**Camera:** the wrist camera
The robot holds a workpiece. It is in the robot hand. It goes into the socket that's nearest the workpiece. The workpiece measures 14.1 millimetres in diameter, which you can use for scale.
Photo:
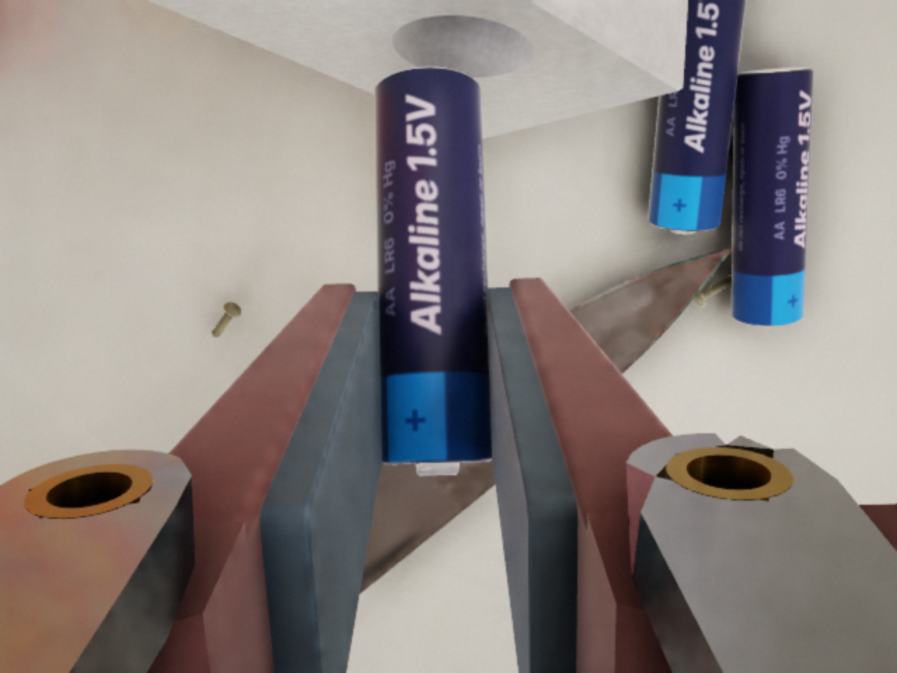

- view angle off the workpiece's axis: 66°
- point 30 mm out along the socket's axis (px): [443, 273]

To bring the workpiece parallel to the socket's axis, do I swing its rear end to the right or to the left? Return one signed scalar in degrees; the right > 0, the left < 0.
-6

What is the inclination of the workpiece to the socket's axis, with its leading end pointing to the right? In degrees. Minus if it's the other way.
-6
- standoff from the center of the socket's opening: 6 mm
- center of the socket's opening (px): [462, 48]
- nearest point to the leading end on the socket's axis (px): [459, 89]

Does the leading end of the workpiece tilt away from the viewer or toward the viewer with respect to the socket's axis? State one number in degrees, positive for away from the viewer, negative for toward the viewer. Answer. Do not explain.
+3

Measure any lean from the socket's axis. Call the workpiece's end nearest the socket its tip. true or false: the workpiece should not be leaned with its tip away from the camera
true
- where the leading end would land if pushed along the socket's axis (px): [431, 48]
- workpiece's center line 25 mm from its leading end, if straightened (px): [410, 275]

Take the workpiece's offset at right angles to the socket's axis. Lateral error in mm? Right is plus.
-4 mm

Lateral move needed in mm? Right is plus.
4 mm
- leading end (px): [427, 88]
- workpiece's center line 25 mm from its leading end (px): [432, 274]
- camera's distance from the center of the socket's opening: 12.2 cm
